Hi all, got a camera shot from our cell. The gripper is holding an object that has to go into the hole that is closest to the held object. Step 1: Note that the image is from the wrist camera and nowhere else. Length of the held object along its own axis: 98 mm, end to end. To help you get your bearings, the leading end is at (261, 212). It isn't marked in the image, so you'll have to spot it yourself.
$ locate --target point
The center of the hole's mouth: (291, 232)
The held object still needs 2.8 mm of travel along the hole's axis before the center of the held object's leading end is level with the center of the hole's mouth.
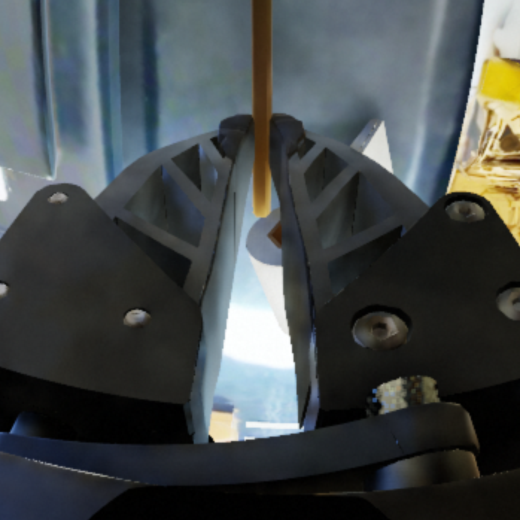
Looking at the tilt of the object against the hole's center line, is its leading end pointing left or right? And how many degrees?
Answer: 15 deg left

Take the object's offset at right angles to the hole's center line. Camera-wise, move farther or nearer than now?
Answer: Nearer

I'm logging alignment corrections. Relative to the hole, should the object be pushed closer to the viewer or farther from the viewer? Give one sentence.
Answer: It should be pushed closer to the viewer.

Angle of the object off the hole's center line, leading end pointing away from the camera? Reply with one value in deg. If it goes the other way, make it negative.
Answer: +3

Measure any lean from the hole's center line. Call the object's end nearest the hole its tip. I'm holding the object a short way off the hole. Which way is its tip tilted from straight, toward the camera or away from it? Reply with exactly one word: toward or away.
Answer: away

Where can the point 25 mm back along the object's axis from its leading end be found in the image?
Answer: (261, 136)

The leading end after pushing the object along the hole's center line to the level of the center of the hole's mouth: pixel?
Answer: (264, 219)
